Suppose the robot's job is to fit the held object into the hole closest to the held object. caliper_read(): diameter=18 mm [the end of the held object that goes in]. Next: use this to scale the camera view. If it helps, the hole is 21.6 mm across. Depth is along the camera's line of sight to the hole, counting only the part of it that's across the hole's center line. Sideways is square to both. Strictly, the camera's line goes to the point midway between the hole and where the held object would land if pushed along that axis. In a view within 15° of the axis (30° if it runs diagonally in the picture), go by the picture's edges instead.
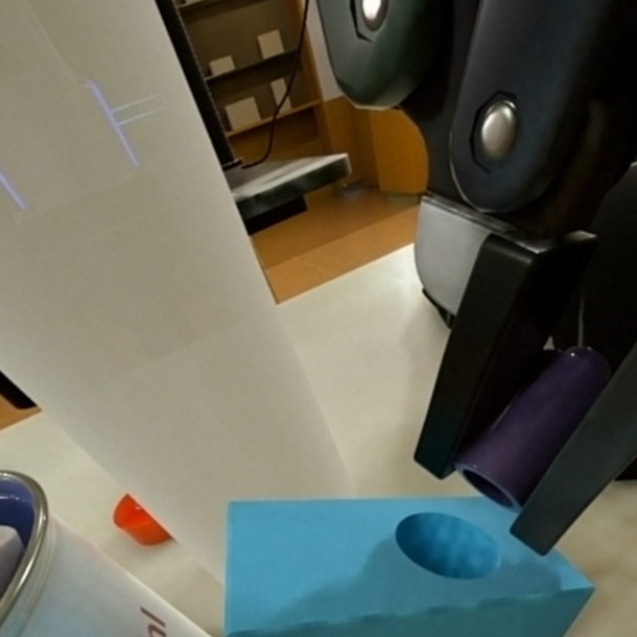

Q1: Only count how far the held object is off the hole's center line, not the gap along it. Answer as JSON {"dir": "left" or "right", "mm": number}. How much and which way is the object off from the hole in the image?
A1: {"dir": "right", "mm": 3.6}
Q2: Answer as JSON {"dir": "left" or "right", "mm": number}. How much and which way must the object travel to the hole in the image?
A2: {"dir": "left", "mm": 3.6}
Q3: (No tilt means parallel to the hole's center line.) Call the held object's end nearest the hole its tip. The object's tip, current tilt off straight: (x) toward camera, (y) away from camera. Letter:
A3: x
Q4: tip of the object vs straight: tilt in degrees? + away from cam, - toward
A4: -37.3°
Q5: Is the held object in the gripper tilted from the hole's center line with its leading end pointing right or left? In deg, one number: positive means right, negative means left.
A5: -18.7
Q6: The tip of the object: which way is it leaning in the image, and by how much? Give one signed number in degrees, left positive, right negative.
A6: 18.7°
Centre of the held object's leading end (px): (487, 488)
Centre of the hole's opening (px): (447, 542)
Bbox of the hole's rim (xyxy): [395, 512, 501, 579]
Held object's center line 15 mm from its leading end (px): (540, 423)
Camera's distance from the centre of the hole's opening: 7.7 cm
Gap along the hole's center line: 13.2 mm
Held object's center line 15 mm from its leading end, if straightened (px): (518, 406)
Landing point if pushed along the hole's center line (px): (466, 545)
